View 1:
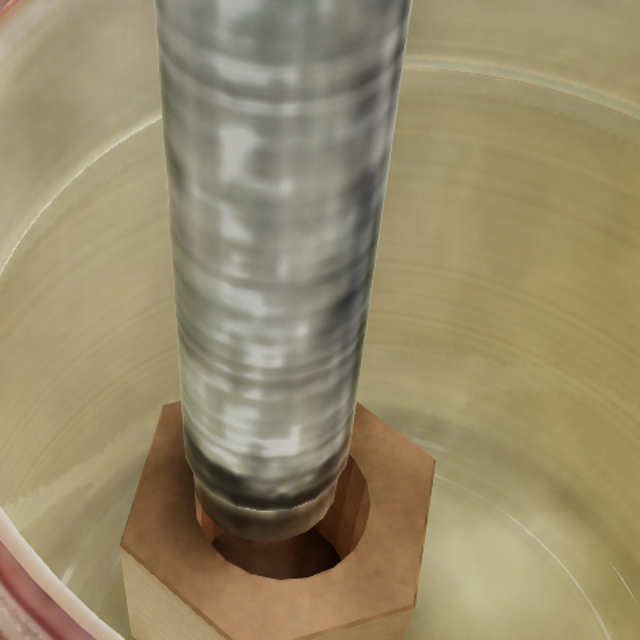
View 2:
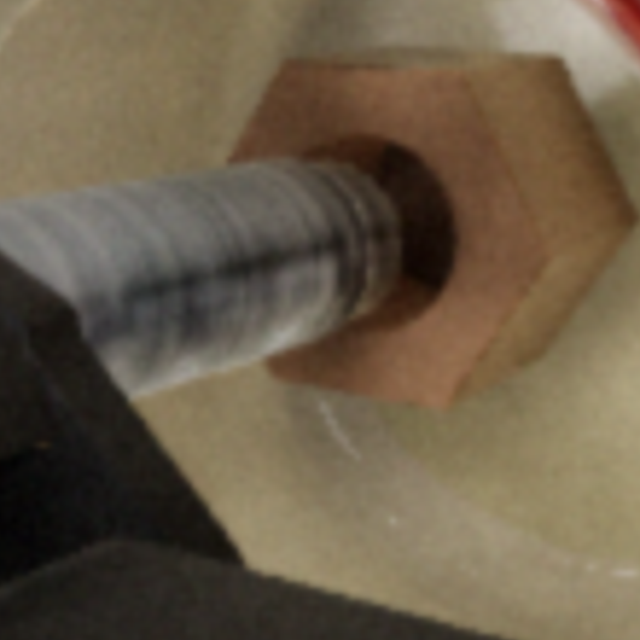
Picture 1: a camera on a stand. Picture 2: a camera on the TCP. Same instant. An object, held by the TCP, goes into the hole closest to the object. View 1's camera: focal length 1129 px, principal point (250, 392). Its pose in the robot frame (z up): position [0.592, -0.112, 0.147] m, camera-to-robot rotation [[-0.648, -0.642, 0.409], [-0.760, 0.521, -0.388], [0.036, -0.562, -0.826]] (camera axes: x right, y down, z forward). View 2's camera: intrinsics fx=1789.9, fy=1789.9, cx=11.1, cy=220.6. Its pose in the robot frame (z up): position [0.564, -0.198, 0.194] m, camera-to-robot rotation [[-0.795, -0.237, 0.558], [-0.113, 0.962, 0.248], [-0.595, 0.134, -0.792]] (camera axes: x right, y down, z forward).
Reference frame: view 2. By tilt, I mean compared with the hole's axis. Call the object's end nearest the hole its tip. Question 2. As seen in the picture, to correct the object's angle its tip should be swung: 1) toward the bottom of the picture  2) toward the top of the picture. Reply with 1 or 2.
2

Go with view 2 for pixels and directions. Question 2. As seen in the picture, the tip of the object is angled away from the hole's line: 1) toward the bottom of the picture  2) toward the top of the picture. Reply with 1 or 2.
1

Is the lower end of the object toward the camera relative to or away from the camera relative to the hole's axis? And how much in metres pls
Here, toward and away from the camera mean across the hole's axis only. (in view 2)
away, 0.0022 m

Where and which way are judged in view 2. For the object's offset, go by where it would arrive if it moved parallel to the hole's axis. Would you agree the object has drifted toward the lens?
No

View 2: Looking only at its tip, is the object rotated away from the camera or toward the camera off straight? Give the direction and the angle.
Toward the camera, 2°

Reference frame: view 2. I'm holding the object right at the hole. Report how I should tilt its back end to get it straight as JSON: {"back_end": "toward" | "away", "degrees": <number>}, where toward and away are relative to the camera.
{"back_end": "toward", "degrees": 2}
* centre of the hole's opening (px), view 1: (282, 498)
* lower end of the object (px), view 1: (265, 487)
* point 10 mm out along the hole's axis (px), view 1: (288, 452)
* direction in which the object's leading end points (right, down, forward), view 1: [-0.01, 0.60, 0.80]
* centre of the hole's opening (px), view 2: (360, 233)
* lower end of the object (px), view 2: (336, 239)
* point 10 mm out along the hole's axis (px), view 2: (313, 248)
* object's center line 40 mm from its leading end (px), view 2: (90, 296)
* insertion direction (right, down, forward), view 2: [0.60, -0.13, 0.79]
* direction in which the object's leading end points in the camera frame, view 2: [0.64, -0.11, 0.76]
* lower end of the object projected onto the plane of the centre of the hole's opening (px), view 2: (340, 237)
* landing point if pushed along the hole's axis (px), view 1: (264, 491)

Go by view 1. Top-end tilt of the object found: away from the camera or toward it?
The top end is tilted 3° away from the camera.

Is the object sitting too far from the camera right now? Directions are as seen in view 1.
Yes

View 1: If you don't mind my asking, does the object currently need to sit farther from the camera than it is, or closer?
closer
